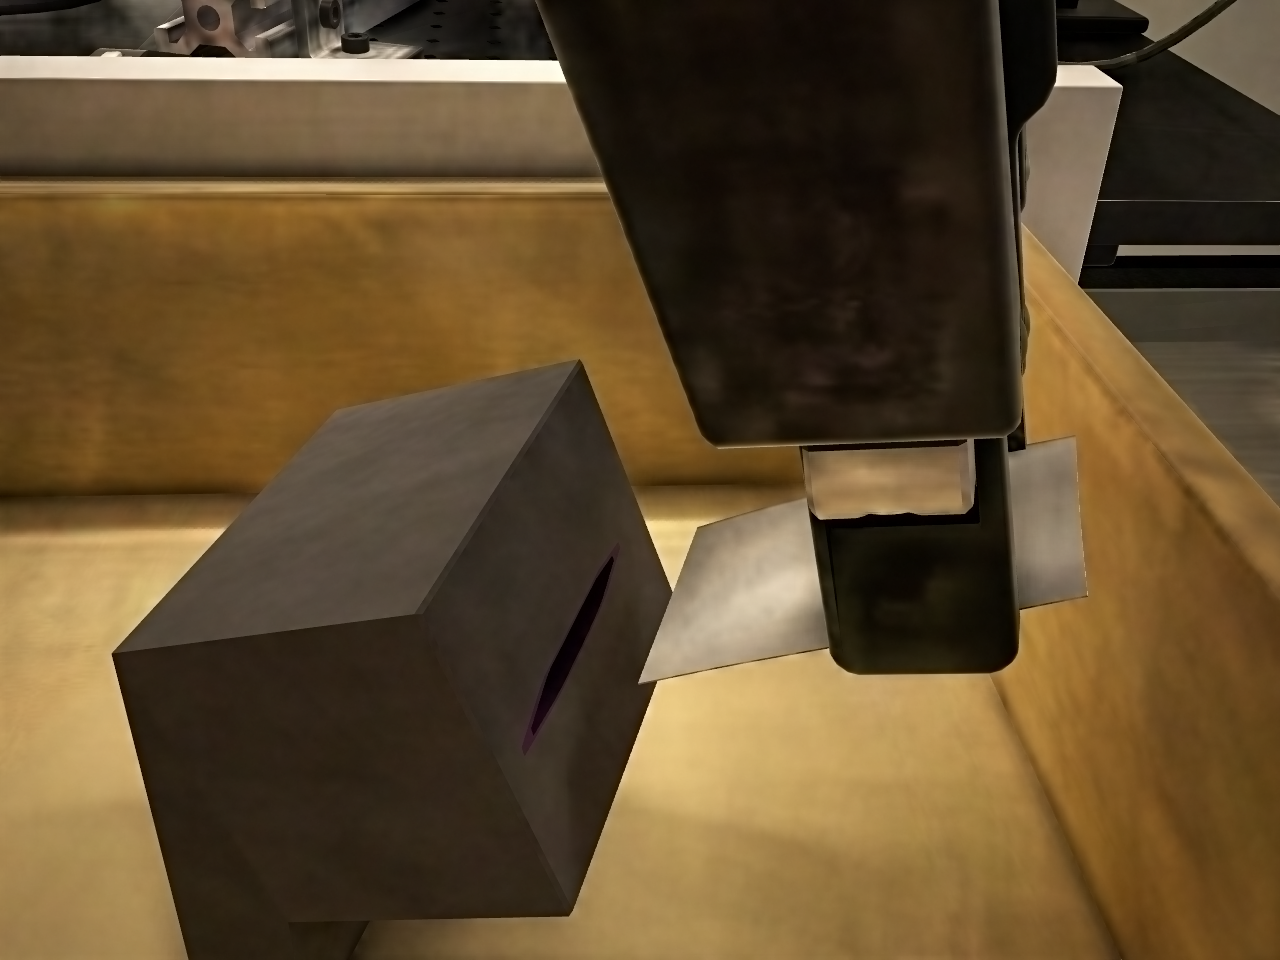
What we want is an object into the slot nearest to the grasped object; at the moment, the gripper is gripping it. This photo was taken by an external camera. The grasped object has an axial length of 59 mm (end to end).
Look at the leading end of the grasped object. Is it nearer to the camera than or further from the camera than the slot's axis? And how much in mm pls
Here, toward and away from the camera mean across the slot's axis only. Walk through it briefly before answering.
Leading end at (667, 600), slot at (576, 637)
Gap along the axis ≈ 10.8 mm
Pushed straight in, it lands at (600, 609)
Its miss has a component of 26.9 px further from the camera
Scale that way ≈ 3.01 px/mm
Offset = 26.9 / 3.01 = 8.9 mm
Answer: Further, 8.9 mm

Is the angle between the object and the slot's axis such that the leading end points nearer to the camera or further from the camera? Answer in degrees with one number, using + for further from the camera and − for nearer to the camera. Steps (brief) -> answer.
If it were straight, the object would be seen about 68° from end-on
It's seen about 67° from end-on
Its tail end leans 68 - 67 = 1° nearer to the camera, so its leading end points further from the camera
Answer: 1

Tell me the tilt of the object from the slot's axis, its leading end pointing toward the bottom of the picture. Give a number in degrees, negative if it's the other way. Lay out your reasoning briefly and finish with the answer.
Leading end at (667, 600)
50 mm back along its center line: (1013, 519)
If it were straight, that would be at (1022, 557)
The difference has a component of 38.7 px toward the top of the picture
At about 7.76 px/mm, that's 38.7 / 7.76 = 5.0 mm
Its tail end leans asin(5.0 / 50) = 6° that way, so its leading end points toward the bottom of the picture
Answer: 6

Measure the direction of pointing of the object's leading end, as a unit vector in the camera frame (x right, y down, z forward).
[-0.89, 0.25, 0.39]

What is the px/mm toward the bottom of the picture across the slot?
7.1

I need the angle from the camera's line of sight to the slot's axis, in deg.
64 degrees
